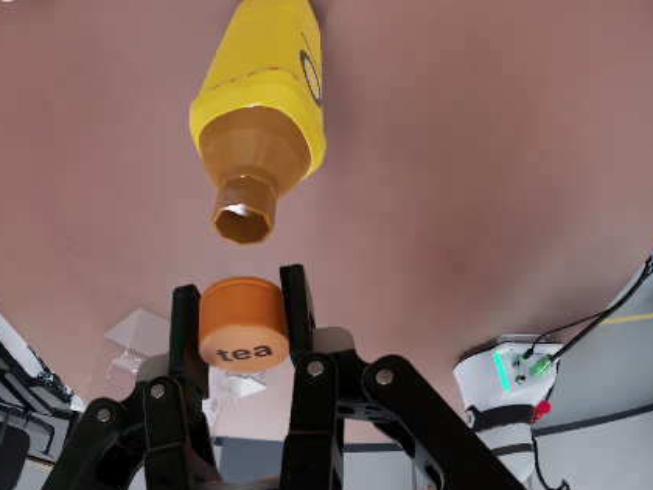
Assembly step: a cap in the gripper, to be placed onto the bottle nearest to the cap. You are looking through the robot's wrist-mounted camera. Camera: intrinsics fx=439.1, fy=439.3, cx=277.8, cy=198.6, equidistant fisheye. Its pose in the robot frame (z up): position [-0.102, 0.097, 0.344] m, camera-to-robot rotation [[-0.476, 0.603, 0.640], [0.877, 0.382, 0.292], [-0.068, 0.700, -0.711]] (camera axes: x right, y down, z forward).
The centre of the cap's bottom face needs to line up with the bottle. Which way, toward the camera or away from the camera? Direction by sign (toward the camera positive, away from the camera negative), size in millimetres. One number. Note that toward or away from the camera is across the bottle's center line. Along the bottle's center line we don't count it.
0
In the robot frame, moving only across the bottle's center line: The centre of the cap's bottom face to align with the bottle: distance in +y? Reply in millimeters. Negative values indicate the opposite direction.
-5
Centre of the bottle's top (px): (242, 226)
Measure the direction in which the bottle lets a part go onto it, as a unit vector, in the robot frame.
[0.00, 0.00, -1.00]
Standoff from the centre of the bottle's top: 36 mm
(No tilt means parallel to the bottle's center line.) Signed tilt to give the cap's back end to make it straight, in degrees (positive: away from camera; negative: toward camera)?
+7°
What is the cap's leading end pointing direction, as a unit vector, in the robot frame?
[0.15, -0.08, -0.99]
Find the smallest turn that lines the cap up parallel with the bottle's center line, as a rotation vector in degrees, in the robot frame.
[5, 9, 0]
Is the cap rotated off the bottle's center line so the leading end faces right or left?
Left
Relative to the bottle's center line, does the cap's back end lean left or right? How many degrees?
7° right
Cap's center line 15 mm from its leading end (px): (244, 337)
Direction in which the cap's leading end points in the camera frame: [-0.08, -0.63, 0.77]
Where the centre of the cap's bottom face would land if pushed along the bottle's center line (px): (253, 228)
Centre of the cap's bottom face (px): (243, 302)
